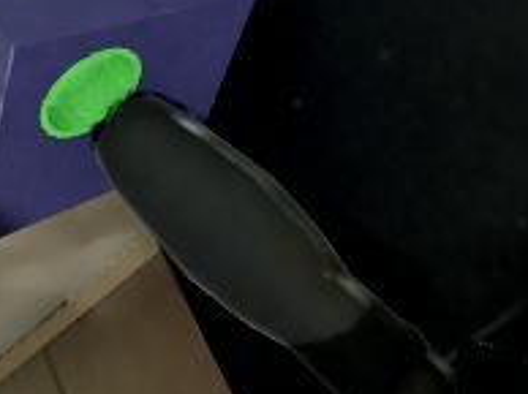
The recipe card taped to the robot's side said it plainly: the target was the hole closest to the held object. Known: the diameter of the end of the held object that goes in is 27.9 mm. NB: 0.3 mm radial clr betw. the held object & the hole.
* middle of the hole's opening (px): [92, 93]
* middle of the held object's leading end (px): [121, 120]
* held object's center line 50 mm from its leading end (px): [235, 235]
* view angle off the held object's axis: 59.2 degrees
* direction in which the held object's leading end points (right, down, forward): [-0.71, -0.55, 0.44]
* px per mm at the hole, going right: 3.6
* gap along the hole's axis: 6.9 mm
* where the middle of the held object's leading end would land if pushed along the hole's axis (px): [108, 105]
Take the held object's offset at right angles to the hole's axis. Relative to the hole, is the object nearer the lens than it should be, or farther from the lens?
Farther
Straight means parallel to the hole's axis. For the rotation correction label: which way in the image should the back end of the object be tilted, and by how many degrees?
Left, 2.8°
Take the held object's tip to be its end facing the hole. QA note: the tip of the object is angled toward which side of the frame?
Left
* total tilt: 2.9 degrees
